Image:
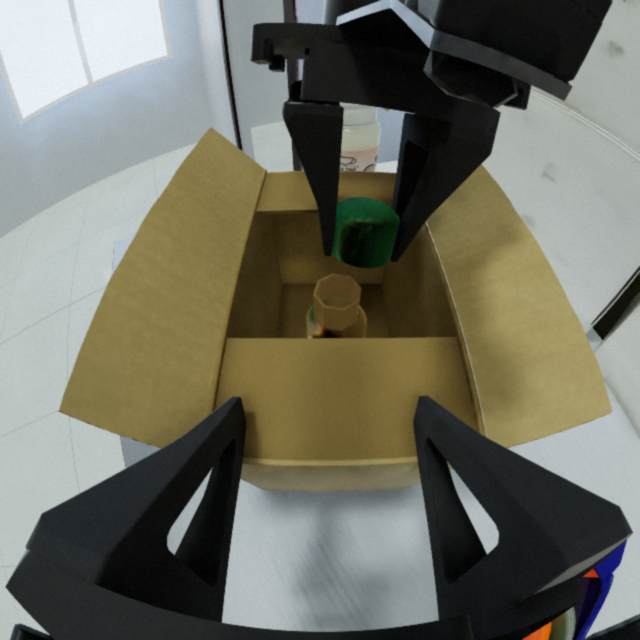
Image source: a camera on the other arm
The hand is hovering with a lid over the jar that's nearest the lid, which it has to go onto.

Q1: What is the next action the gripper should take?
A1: Swing the lid's tail end 4° to the left and 7° toward the viewer, pivoting on its leading end. Shift the lid 10.4 mm to the left and 10.7 mm toward the viewer. Then push it straight on.
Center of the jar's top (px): [337, 290]
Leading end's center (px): [360, 249]
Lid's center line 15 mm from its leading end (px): [365, 224]
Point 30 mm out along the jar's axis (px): [339, 249]
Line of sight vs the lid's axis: 56°
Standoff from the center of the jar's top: 22.2 mm
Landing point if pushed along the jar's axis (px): [357, 278]
